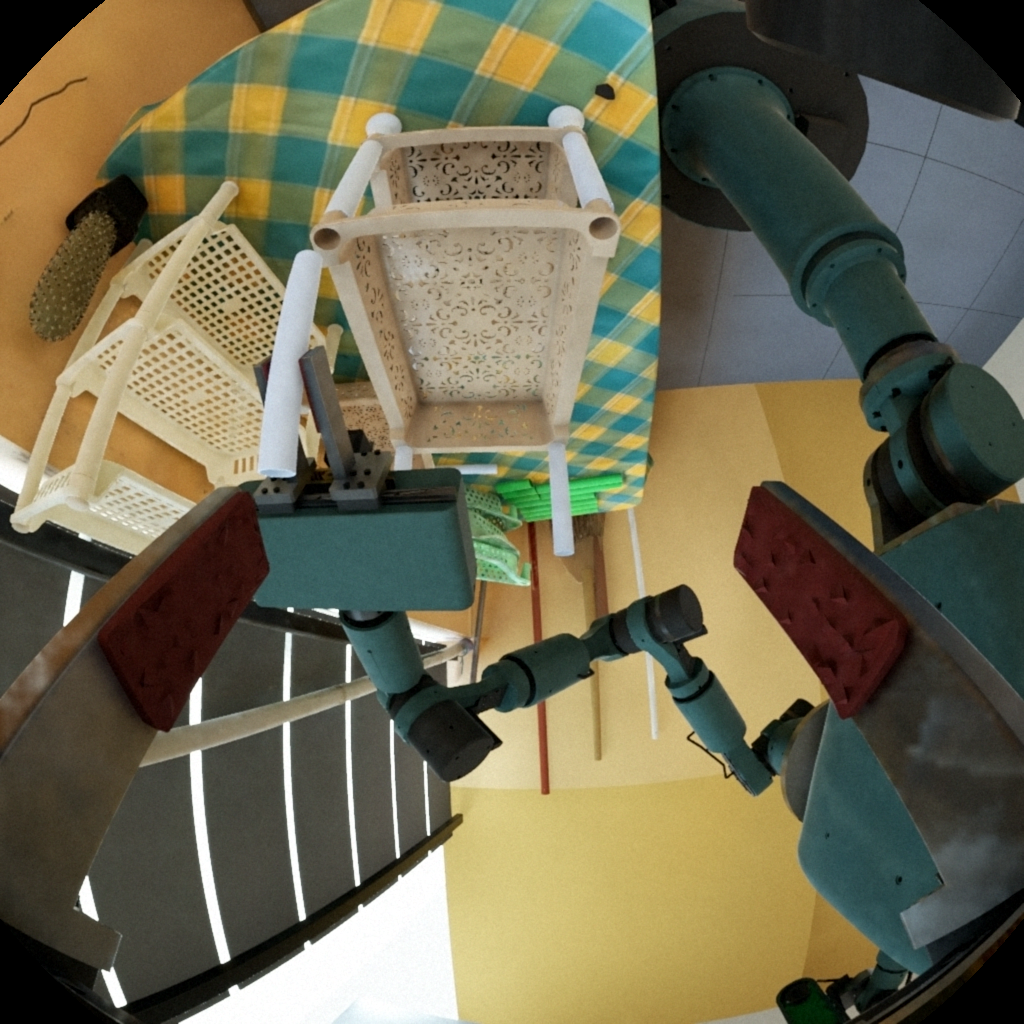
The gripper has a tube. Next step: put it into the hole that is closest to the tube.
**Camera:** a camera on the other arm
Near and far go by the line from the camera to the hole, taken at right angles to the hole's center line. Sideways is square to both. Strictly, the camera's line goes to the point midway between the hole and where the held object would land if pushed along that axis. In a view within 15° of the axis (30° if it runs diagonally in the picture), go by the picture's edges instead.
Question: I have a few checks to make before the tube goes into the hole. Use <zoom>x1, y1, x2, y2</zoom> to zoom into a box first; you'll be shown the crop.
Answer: <zoom>230, 200, 410, 380</zoom>
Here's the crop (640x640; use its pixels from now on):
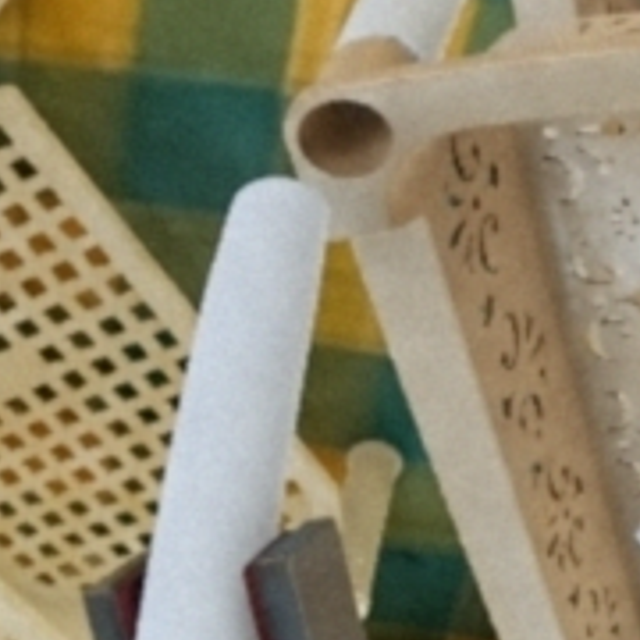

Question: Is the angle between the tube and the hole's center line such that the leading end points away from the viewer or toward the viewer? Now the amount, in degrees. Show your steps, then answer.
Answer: If it were straight, the tube would be seen about 40° from end-on
It's seen about 52° from end-on
Its rear end leans 52 - 40 = 12° away from the viewer, so its leading end points toward the viewer
Final answer: 12 degrees toward

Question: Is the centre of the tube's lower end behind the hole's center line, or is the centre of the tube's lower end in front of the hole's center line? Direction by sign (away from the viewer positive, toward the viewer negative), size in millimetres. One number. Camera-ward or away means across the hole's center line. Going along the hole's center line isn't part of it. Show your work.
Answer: Leading end at (281, 207), hole at (345, 139)
Gap along the axis ≈ 16.2 mm
Pushed straight in, it lands at (307, 148)
Its miss has a component of 20.9 px away from the viewer
Scale that way ≈ 4.89 px/mm
Offset = 20.9 / 4.89 = 4.3 mm
Final answer: 4.3

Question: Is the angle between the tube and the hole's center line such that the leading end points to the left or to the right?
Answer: left

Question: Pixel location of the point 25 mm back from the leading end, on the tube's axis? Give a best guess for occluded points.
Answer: (253, 337)

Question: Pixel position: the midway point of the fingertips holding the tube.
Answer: (208, 558)

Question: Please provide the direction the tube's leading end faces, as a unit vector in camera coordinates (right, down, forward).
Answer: [-0.02, -0.99, 0.13]

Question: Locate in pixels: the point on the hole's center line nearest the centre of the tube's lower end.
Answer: (320, 198)

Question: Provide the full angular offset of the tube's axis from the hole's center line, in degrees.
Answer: 14
